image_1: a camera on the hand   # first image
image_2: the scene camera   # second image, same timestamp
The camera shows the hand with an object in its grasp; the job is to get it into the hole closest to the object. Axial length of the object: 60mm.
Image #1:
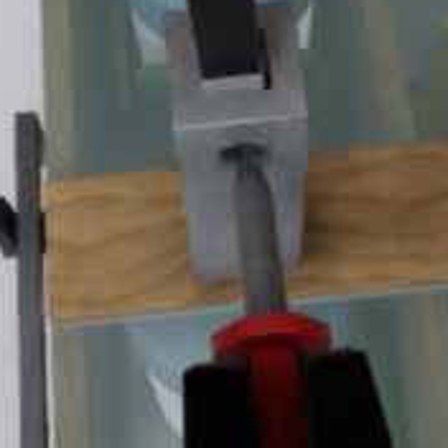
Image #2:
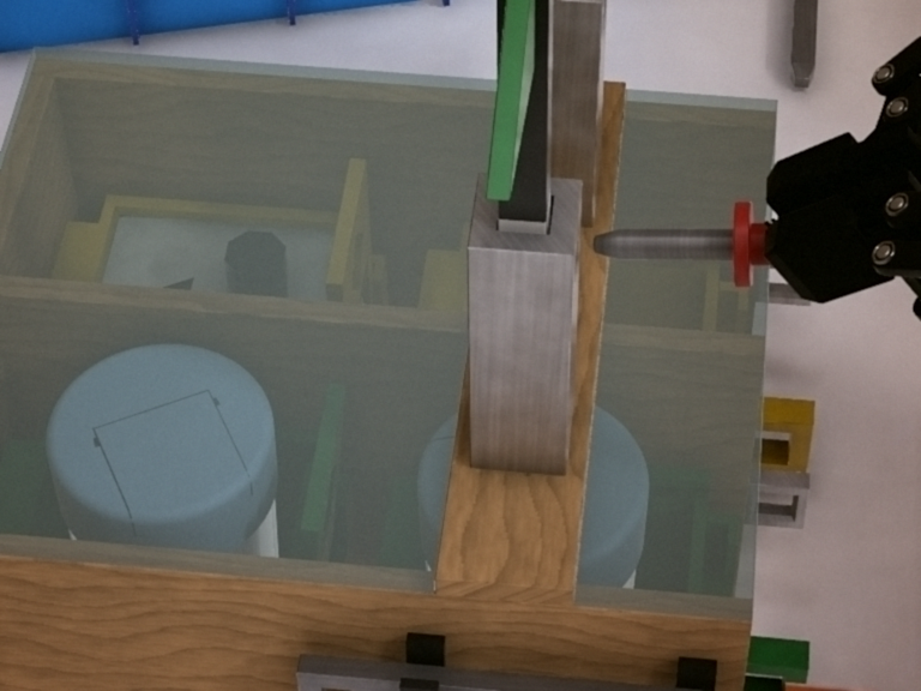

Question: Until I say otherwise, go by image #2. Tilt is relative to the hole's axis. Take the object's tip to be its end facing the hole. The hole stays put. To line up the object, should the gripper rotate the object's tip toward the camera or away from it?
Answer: Rotate the tip 5° toward the camera.

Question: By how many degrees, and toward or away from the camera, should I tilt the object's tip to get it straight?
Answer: 5 degrees, toward the camera.

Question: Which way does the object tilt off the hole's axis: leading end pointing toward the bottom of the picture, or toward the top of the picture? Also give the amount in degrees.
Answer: down, 4 degrees

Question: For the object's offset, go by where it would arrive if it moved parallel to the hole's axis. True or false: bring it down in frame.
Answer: True

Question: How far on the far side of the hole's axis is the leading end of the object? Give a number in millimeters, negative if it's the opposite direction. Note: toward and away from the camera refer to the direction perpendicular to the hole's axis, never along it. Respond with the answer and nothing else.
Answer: -2.7

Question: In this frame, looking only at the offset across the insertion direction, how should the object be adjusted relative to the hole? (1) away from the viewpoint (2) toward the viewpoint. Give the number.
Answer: 1
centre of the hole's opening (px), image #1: (242, 155)
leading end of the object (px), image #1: (248, 164)
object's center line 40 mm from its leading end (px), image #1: (281, 433)
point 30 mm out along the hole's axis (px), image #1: (265, 352)
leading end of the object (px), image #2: (593, 244)
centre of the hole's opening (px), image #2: (576, 259)
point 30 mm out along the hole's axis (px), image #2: (732, 271)
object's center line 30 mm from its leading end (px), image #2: (751, 244)
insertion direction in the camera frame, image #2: [-0.99, -0.08, 0.08]
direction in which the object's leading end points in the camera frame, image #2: [-0.99, 0.00, 0.17]
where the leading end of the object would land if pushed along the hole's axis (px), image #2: (576, 243)
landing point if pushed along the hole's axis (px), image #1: (245, 144)

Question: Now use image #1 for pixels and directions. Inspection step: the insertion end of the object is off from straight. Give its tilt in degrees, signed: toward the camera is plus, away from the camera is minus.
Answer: -7°

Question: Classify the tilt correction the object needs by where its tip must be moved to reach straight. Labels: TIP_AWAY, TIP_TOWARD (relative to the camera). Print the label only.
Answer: TIP_TOWARD
